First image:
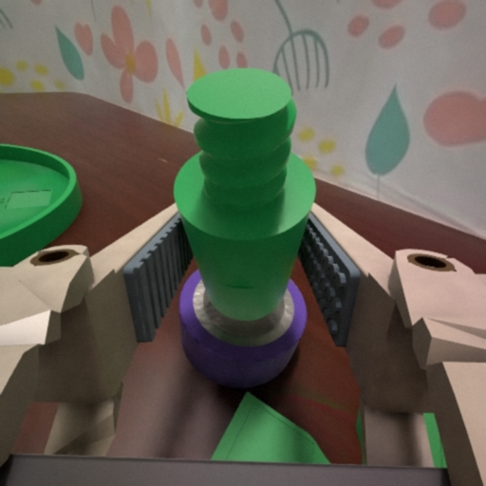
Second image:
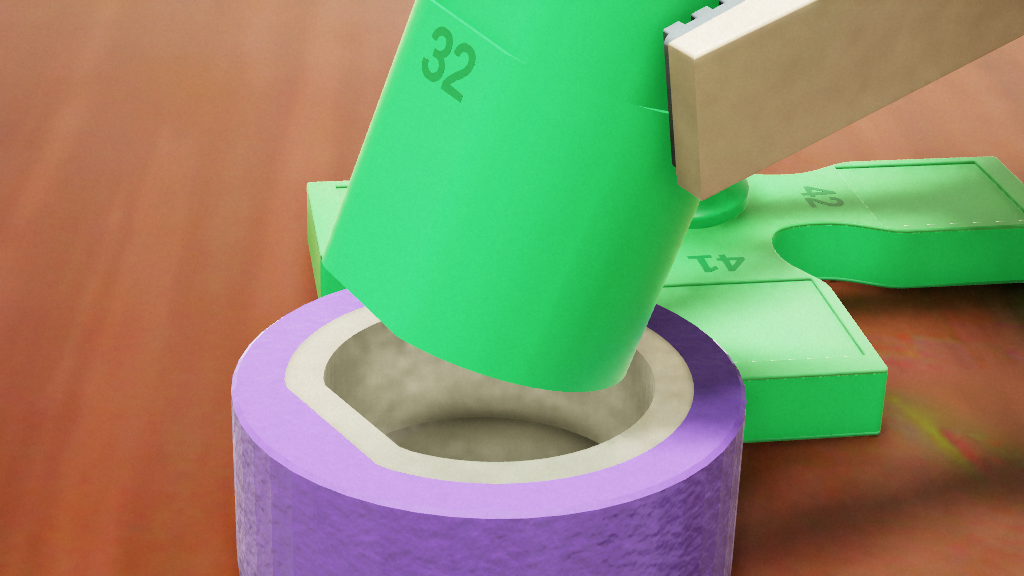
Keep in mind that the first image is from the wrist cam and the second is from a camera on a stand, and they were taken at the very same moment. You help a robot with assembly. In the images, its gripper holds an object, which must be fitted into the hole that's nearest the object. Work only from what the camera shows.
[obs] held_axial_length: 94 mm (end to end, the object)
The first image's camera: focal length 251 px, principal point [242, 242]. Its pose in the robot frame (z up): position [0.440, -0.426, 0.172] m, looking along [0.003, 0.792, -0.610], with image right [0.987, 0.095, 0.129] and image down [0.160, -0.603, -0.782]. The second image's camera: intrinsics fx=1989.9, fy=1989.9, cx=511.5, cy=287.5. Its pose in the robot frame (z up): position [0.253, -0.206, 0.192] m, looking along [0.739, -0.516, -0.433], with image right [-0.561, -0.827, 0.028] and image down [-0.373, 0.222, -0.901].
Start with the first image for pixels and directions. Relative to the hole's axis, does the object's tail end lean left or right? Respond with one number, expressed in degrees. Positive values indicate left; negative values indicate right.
5

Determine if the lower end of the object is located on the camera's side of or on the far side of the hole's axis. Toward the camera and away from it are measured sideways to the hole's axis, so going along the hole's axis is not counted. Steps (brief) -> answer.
The first image: lower end at [245, 280], hole at [244, 299]
The second image: lower end at [476, 309], hole at [489, 377]
Let g be the gap along the axis, d the offset away from the first image's camera, and s the offset to the right in the first image
s ≈ -1.2 mm
In the first image it looks 9.5 mm out along the axis: 0.64 g + 0.77 d + 0.01 s = 9.5
In the second image it looks 8.7 mm out along the axis: 0.88 g - 0.24 d + 0.41 s = 8.7
Solving: g = 11.3 mm, d = 3.0 mm
Final answer: Far side

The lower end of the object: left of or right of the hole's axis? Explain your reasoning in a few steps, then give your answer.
Lower end at [245, 280], hole at [244, 299]
Gap along the axis ≈ 11.3 mm
Pushed straight in, it lands at [242, 294]
Its miss has a component of 2.2 px left
Scale that way ≈ 1.85 px/mm
Offset = 2.2 / 1.85 = 1.2 mm
Final answer: Left

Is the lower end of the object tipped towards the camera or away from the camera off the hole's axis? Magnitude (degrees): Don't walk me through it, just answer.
Away, 19°

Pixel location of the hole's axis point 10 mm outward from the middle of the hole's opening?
[246, 286]

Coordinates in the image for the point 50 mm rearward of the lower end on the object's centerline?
[244, 218]

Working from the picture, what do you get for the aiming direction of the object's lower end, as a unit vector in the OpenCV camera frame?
[0.02, 0.56, 0.83]

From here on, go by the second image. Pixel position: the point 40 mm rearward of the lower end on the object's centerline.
[589, 24]

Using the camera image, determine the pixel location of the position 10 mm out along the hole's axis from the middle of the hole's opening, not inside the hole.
[491, 309]

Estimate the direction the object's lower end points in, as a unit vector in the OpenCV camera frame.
[-0.35, 0.88, 0.32]

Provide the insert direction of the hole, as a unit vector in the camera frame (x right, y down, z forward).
[-0.03, 0.90, 0.43]

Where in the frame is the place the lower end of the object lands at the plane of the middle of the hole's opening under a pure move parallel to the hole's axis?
[474, 386]

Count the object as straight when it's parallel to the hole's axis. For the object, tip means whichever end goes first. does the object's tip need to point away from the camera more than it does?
yes
